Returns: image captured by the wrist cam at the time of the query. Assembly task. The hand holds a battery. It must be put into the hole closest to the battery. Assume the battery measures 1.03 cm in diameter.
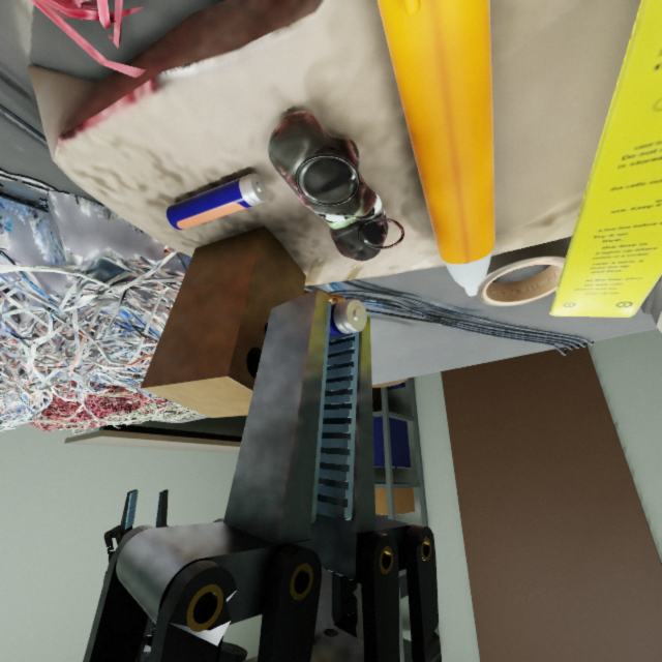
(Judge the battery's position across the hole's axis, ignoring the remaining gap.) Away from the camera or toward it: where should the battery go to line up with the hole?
Toward it
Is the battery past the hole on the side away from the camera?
Yes
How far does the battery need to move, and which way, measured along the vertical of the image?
11.1 mm toward the bottom
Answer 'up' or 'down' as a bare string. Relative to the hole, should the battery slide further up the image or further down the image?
down
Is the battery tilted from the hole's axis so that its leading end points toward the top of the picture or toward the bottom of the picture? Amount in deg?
1° up
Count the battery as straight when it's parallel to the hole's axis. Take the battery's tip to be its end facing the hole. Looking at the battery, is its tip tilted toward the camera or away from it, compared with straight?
away
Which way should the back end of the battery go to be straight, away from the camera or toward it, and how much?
Away from the camera, 22 degrees.
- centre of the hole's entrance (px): (257, 363)
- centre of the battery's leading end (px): (274, 331)
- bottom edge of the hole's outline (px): (259, 379)
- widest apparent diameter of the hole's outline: 32 px
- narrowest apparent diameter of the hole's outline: 20 px
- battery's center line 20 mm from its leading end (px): (306, 324)
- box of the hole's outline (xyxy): [246, 347, 266, 379]
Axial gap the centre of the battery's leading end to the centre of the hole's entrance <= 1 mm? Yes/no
no
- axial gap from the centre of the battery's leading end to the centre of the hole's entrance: 6.3 mm
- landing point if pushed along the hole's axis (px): (261, 334)
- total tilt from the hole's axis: 22°
